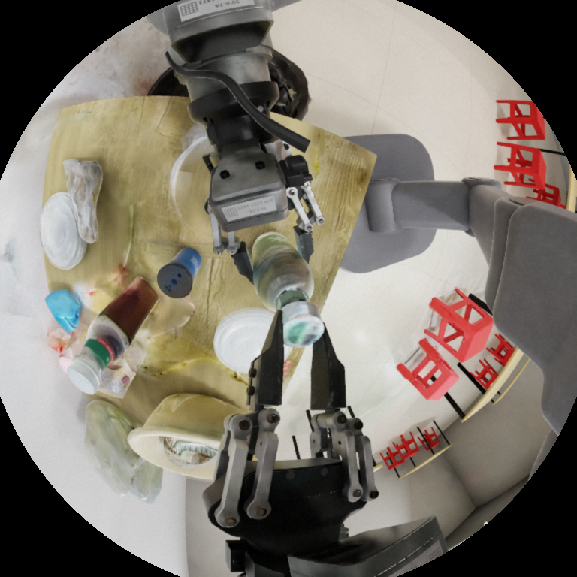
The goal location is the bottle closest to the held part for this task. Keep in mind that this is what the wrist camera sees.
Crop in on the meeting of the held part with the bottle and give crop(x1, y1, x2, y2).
crop(250, 250, 350, 350)
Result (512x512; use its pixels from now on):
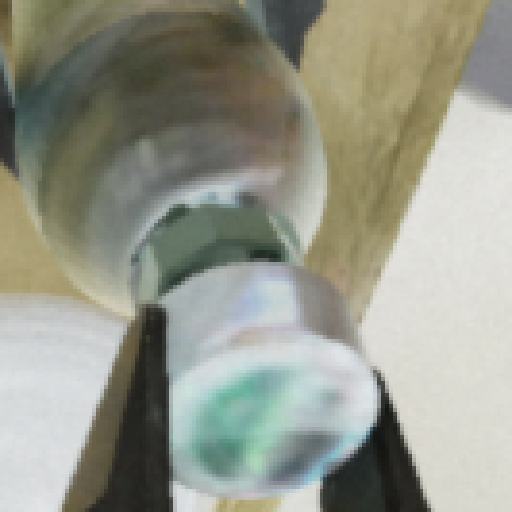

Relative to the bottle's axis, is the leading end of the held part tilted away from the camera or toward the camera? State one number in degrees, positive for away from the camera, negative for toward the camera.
-9

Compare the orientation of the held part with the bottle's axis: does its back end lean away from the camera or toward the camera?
Away

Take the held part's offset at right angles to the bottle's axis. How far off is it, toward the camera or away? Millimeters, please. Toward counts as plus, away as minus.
+3.1 mm

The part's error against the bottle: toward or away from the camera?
Toward

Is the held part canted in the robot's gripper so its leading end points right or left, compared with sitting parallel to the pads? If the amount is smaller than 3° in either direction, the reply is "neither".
neither

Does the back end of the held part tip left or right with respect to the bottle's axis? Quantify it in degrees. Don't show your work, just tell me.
Left, 7°
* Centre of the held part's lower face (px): (245,346)
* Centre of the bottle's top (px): (233,312)
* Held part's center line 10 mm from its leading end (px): (257,402)
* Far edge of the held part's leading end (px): (275,417)
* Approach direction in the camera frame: [-0.18, -0.43, 0.88]
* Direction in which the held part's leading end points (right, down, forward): [-0.11, -0.59, 0.80]
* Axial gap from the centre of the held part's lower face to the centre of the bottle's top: 13.1 mm
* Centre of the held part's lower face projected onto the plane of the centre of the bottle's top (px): (225,296)
